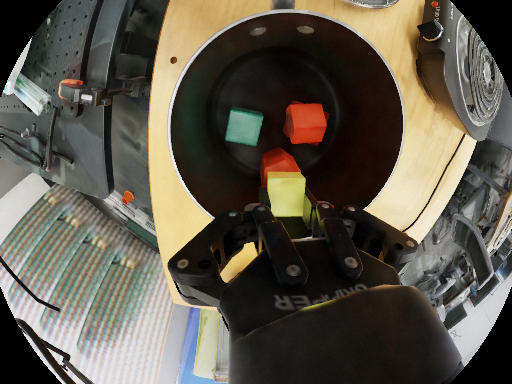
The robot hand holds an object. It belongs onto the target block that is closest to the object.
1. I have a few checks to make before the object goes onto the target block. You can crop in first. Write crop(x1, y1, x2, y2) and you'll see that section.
crop(230, 130, 330, 230)
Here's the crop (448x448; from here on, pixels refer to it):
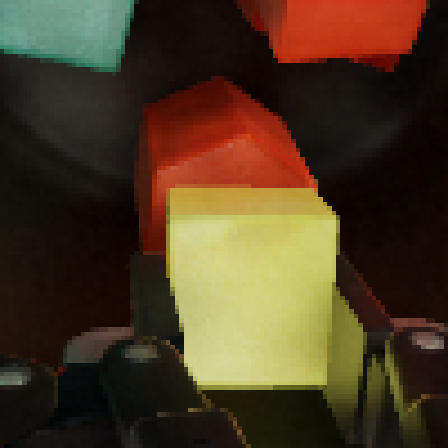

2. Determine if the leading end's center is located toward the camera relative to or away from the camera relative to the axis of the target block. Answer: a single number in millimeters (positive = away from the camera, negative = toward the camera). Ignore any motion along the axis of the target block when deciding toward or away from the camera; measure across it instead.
2.7

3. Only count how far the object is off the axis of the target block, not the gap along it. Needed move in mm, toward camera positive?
2.7 mm

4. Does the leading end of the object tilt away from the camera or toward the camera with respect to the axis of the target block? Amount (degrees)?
away, 16°

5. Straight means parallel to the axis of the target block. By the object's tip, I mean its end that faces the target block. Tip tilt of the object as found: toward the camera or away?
As found, the tip is tilted 16° away from the camera.
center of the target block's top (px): (230, 221)
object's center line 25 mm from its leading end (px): (250, 300)
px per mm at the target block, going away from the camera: 3.9
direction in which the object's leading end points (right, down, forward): [0.06, -0.29, 0.96]
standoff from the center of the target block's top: 13.1 mm
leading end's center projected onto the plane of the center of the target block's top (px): (230, 232)
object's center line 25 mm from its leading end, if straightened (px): (260, 333)
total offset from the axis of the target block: 2.8 mm
